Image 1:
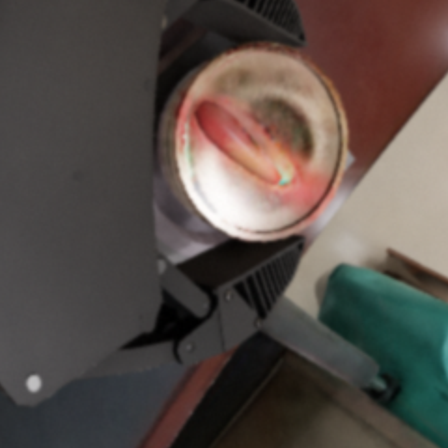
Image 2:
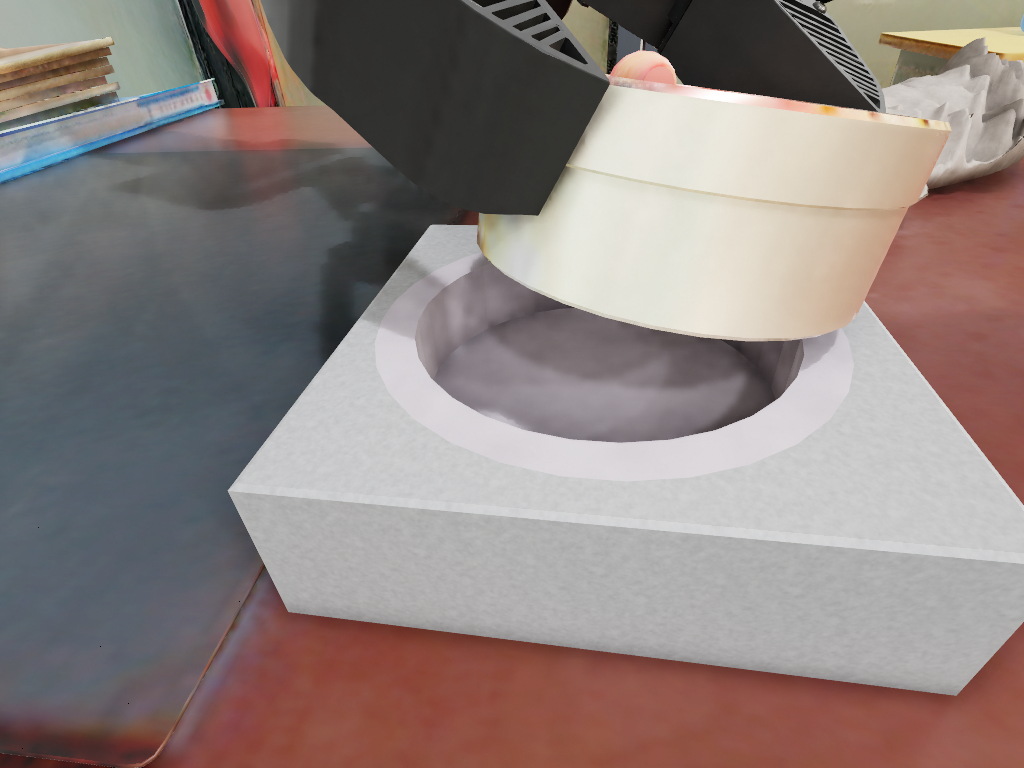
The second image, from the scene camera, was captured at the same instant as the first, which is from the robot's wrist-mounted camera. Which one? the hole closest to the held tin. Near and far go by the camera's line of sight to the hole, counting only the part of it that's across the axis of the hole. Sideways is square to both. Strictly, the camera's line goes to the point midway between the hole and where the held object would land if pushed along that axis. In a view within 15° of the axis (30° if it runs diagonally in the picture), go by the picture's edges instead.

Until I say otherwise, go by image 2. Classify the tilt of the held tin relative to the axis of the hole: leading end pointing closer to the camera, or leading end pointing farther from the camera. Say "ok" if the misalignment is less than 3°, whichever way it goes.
Closer
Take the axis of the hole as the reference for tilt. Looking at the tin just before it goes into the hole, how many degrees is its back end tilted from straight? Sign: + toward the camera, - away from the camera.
-7°
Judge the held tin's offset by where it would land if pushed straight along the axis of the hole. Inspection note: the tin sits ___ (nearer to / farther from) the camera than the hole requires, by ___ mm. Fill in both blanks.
Farther from, 10.2 mm
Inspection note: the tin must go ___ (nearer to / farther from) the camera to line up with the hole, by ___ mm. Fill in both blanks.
Nearer to, 10.2 mm
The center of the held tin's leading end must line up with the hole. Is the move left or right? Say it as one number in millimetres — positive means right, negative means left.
-10.6
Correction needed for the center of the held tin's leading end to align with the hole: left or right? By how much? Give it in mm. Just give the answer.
10.6 mm left
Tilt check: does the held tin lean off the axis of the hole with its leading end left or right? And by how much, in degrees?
8° left
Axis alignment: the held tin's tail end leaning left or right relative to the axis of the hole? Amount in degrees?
8° right
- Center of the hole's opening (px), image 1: (227, 168)
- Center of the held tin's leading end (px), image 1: (238, 141)
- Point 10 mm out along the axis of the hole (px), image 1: (235, 173)
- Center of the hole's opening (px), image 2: (600, 317)
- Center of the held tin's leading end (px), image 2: (656, 261)
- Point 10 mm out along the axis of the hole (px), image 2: (603, 274)
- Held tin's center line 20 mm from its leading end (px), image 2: (682, 161)
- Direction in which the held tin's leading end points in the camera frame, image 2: [-0.12, 0.85, 0.51]
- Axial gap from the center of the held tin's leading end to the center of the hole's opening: 8.9 mm
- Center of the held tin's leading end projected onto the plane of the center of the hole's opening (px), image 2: (652, 298)
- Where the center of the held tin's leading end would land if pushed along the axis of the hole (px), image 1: (231, 137)
